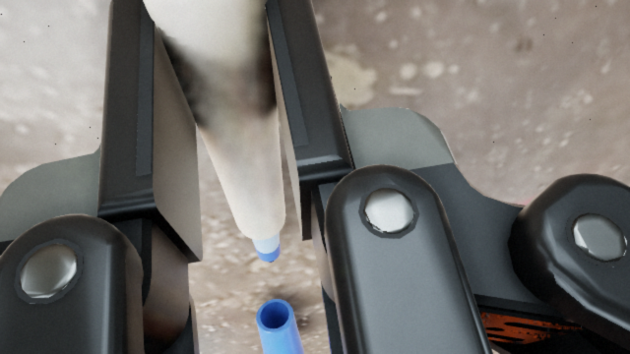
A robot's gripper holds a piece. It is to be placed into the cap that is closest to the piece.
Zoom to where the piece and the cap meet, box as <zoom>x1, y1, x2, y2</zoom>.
<zoom>160, 144, 370, 354</zoom>
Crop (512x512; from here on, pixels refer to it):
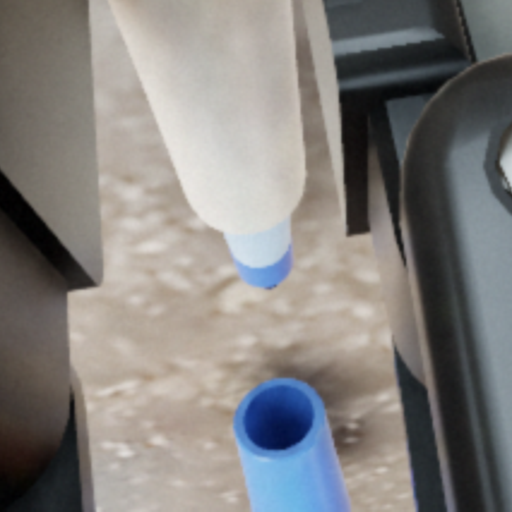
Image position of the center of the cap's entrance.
(278, 417)
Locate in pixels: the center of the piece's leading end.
(270, 283)
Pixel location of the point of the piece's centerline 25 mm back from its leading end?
(249, 193)
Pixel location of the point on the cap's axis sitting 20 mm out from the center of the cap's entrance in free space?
(261, 346)
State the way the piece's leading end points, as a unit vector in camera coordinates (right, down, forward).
[0.01, 0.59, 0.80]
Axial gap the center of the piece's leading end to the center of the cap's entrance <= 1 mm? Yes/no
No
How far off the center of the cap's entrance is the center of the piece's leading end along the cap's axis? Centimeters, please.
3.39 cm
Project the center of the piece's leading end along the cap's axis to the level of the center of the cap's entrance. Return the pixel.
(299, 412)
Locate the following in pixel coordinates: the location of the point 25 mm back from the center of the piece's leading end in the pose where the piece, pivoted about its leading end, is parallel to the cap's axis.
(241, 157)
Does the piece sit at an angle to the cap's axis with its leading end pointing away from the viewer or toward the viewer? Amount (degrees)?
12.7 deg away
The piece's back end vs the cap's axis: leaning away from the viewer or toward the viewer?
Toward
